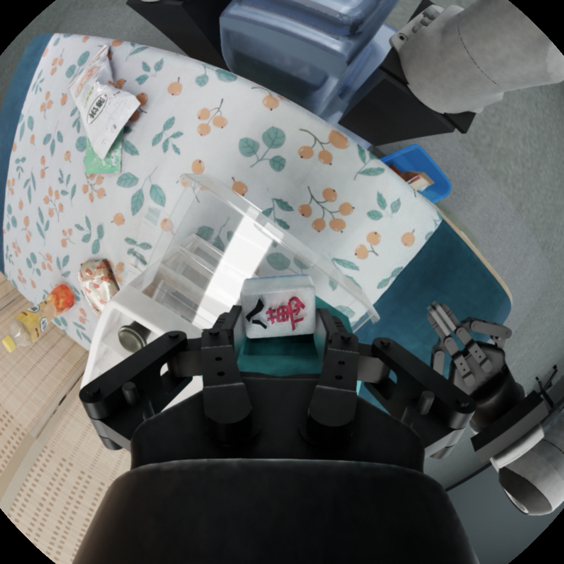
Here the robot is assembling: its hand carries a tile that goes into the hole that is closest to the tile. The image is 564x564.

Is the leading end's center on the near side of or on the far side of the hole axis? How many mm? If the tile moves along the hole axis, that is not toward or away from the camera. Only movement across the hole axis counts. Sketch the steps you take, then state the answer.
Leading end at (280, 328), hole at (281, 342)
Gap along the axis ≈ 7.8 mm
Pushed straight in, it lands at (281, 337)
Its miss has a component of 4.5 px to the far side
Scale that way ≈ 0.93 px/mm
Offset = 4.5 / 0.93 = 4.8 mm
So: far side, 4.8 mm

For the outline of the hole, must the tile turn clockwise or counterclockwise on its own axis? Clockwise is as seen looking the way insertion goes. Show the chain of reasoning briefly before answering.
Across its leading end, its midline runs from (248, 330) to (313, 325)
Matched to the hole, that would run from (248, 329) to (313, 327)
So it's rolled about 5° counterclockwise
So: clockwise

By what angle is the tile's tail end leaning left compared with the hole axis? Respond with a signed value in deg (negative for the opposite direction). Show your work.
Leading end at (280, 328)
30 mm back along its center line: (277, 286)
If it were straight, that would be at (277, 287)
The difference has a component of 0.7 px left
At about 1.66 px/mm, that's 0.7 / 1.66 = 0.4 mm
Its tail end leans asin(0.4 / 30) = 1° that way, so its leading end points right
So: +1

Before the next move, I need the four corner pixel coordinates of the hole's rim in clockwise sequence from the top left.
(248, 330), (317, 329), (319, 354), (242, 355)

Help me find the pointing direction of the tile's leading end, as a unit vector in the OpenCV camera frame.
[0.07, 0.92, 0.37]

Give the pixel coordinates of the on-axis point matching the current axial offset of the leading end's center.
(280, 332)
